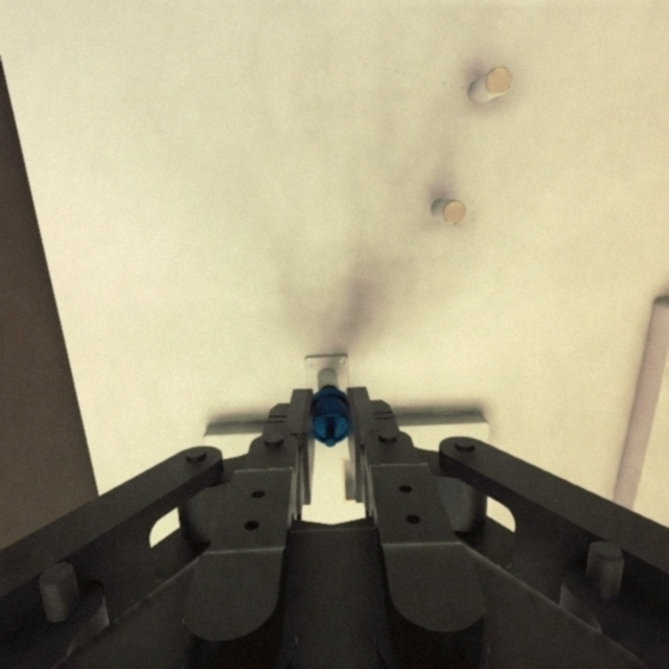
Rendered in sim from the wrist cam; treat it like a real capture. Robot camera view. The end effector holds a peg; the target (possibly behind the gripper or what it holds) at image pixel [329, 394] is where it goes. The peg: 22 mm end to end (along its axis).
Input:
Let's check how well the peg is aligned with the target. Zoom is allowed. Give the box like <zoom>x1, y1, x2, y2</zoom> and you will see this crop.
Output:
<zoom>270, 360, 380, 470</zoom>
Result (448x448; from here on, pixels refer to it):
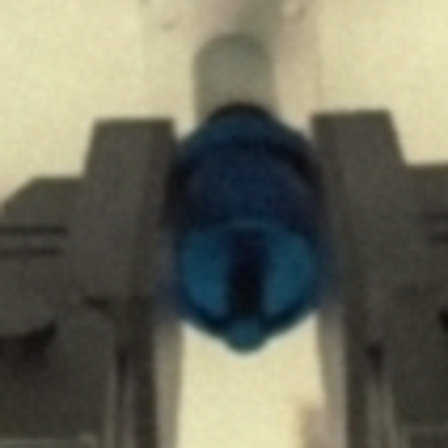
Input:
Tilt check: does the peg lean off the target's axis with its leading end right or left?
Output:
Right
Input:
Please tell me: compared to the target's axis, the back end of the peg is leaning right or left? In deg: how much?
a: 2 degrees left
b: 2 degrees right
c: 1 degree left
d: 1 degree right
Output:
a
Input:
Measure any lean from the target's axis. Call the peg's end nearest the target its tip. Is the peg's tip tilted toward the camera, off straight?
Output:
Yes.
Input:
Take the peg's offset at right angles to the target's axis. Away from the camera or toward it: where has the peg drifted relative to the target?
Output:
Away from it
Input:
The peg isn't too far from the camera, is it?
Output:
Yes, it is.
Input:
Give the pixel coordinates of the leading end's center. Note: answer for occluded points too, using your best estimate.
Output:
(245, 175)
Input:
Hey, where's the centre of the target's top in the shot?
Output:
(240, 140)
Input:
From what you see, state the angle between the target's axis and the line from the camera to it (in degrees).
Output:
26 degrees
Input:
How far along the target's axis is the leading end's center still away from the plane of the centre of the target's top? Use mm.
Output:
3.1 mm
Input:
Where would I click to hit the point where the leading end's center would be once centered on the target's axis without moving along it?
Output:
(241, 155)
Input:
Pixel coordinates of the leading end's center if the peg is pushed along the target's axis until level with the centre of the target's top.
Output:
(244, 159)
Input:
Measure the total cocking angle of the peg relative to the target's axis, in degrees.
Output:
9 degrees
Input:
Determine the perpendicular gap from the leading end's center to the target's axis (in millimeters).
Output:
2.0 mm
